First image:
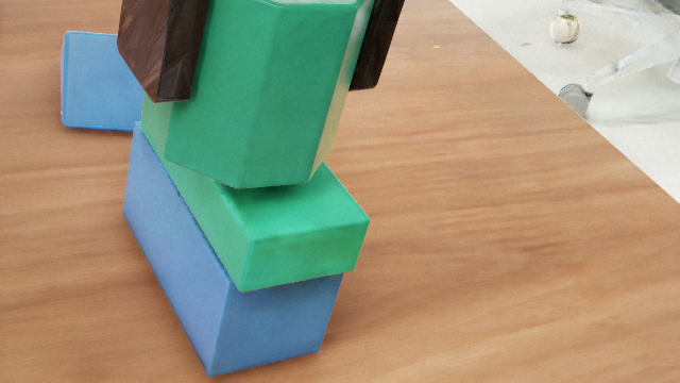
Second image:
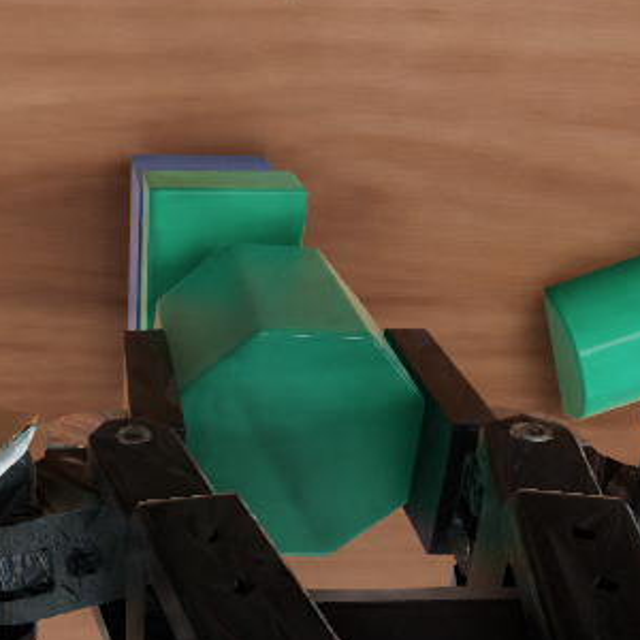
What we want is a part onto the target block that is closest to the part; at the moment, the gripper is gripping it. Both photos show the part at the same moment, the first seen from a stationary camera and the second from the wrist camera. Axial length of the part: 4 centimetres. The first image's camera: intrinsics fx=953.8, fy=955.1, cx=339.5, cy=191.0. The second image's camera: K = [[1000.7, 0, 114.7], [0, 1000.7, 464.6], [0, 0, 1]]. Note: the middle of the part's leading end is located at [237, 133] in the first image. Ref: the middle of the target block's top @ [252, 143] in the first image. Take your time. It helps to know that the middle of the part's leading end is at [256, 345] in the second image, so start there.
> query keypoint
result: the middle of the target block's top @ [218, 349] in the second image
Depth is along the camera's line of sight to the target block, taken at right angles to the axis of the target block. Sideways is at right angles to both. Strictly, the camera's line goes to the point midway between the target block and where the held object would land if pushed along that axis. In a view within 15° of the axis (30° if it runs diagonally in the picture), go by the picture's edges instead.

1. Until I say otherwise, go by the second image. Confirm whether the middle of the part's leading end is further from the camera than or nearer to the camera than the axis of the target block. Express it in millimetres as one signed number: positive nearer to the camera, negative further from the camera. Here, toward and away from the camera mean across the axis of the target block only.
0
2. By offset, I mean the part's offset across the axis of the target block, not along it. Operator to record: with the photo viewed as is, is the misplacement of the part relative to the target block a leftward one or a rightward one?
Rightward
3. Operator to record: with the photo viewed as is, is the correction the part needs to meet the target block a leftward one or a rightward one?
Leftward
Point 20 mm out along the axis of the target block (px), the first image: [270, 65]
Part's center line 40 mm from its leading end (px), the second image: [295, 451]
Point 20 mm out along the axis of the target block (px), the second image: [233, 395]
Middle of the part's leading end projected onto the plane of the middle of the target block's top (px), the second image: [251, 334]
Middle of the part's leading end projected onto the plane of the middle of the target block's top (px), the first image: [233, 153]
